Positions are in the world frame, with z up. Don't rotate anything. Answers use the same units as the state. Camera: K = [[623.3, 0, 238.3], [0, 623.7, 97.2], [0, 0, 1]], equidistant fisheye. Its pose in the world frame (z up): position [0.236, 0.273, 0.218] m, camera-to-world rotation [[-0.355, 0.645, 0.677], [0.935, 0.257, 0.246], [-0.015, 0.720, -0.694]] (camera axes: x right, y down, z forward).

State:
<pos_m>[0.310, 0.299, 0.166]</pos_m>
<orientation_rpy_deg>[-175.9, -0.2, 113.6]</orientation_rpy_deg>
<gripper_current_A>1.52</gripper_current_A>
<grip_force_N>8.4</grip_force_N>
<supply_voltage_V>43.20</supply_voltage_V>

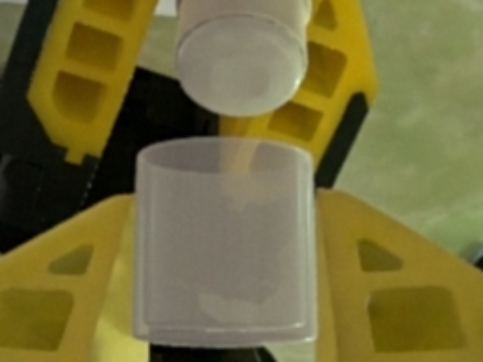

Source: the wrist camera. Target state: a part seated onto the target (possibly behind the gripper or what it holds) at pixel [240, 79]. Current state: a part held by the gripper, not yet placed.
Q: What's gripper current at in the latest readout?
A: 1.52 A
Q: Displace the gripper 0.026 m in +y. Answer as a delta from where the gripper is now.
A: [0.000, 0.026, 0.000]
